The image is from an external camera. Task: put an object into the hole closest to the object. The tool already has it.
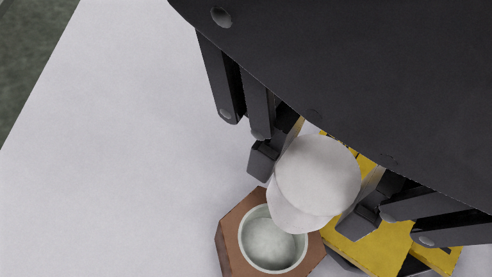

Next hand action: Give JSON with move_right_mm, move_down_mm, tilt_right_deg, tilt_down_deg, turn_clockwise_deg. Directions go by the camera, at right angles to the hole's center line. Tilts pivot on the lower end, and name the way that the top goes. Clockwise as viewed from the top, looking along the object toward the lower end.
{"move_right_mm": -6.0, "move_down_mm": 8.3, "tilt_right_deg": 1, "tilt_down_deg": -1, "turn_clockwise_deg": 0}
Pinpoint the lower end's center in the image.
[298, 201]
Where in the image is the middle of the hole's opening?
[273, 237]
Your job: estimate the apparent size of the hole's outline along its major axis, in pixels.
67
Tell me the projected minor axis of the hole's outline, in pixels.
62
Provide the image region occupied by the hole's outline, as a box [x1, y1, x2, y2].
[240, 205, 305, 270]
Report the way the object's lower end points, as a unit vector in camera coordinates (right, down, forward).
[-0.11, 0.45, 0.89]
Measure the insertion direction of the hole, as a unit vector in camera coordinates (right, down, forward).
[-0.13, 0.46, 0.88]
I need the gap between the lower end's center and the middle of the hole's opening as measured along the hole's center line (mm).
16.4
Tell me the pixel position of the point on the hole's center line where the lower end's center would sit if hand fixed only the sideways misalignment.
[282, 224]
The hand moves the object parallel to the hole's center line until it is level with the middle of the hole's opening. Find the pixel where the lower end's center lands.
[288, 215]
